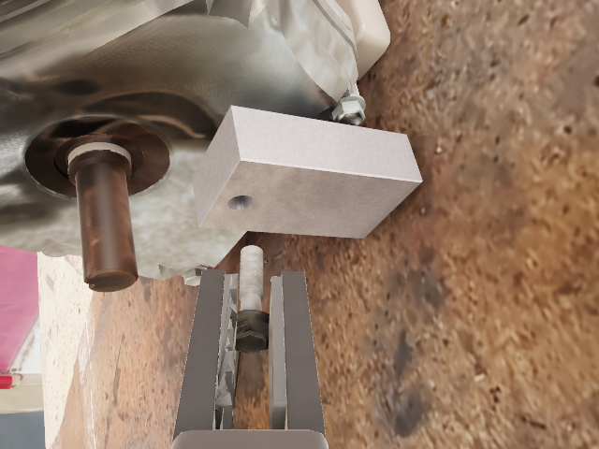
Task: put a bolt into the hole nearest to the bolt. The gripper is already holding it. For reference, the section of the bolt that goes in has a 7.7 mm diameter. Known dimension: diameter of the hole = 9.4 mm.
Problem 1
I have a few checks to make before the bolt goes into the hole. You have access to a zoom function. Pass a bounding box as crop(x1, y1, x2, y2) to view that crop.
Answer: crop(130, 140, 350, 360)
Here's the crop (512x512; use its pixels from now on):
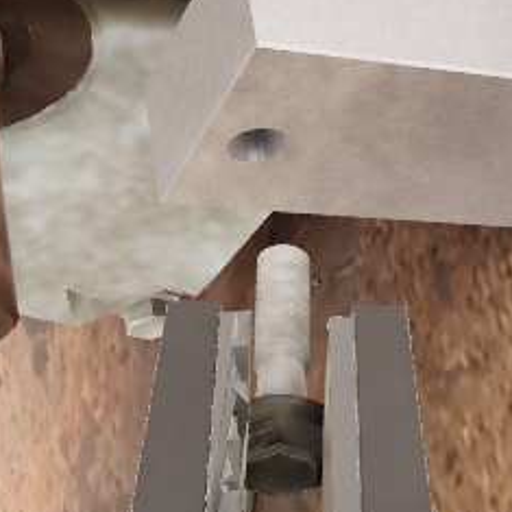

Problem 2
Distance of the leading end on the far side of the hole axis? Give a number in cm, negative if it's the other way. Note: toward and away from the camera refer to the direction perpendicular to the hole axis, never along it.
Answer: -0.02

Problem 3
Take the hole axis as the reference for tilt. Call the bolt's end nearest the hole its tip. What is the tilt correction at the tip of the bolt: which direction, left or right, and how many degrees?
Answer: Left, 8°

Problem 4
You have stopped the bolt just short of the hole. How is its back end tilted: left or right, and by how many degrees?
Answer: Left, 8°

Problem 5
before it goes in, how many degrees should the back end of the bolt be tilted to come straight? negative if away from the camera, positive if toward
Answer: -16°

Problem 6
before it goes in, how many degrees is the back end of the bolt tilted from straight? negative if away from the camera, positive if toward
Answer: +16°

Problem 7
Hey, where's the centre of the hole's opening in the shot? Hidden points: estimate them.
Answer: x=257, y=145

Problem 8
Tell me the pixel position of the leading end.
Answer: x=283, y=262

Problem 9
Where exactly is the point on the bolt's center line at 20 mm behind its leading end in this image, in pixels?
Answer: x=281, y=370

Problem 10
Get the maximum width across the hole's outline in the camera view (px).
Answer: 62

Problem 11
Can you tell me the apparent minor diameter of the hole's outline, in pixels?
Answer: 32

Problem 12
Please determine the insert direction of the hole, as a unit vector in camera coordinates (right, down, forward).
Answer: [-0.19, -0.86, 0.48]

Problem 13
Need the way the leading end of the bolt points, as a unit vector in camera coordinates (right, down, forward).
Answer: [-0.04, -0.70, 0.71]

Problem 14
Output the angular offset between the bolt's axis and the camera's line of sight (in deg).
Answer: 47

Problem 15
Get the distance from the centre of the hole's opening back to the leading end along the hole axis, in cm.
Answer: 2.09

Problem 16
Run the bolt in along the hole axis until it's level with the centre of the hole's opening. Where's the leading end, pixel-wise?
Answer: x=262, y=143

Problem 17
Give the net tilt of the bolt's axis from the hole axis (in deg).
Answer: 18
